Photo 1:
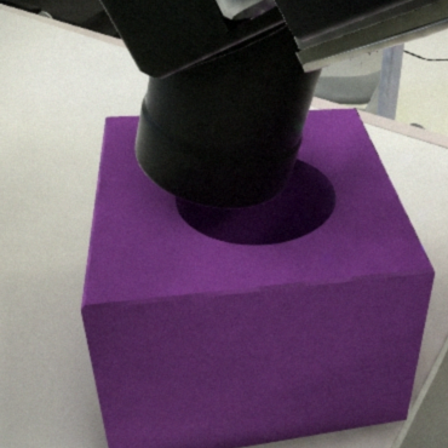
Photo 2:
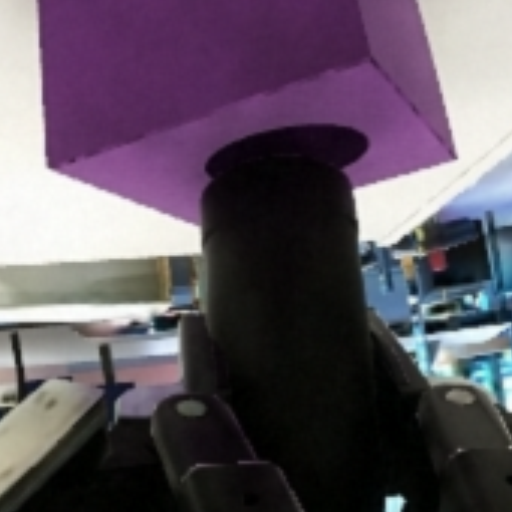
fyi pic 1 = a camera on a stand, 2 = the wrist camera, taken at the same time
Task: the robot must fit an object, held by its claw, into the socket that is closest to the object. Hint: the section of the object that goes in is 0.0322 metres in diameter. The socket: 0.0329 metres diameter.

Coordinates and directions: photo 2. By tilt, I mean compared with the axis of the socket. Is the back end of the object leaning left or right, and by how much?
Left, 2°
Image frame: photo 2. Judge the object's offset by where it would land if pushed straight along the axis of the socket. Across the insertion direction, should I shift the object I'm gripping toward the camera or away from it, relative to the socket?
I should shift it toward the camera.
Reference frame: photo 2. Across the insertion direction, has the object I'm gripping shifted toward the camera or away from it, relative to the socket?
It has shifted away from the camera.
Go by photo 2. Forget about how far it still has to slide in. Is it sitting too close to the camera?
No
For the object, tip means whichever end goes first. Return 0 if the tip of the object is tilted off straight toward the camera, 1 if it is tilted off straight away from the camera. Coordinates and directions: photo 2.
1
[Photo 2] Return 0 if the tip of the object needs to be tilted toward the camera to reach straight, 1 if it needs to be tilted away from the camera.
0
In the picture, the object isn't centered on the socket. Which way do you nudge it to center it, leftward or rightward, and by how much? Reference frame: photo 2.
Rightward, 3.4 mm
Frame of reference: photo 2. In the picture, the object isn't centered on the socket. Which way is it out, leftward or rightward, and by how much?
Leftward, 3.4 mm
